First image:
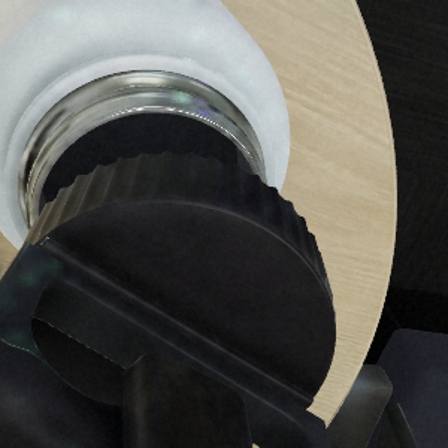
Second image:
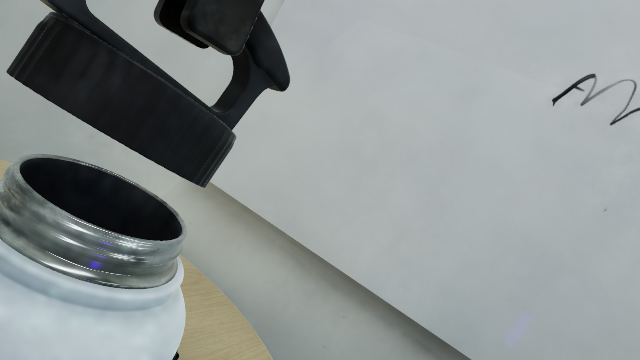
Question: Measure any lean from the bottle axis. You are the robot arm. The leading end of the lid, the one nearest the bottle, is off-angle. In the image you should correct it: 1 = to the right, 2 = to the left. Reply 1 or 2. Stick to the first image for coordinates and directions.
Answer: 2
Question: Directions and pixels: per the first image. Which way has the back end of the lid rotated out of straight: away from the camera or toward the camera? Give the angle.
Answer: Toward the camera, 2°
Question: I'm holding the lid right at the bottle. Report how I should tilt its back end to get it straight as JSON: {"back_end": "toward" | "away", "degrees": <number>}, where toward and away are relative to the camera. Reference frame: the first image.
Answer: {"back_end": "away", "degrees": 2}
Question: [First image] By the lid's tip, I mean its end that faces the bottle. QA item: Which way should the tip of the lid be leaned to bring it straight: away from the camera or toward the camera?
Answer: The tip should be leaned 2° toward the camera.
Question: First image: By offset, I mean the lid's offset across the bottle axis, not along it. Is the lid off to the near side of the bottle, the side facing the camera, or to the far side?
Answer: far
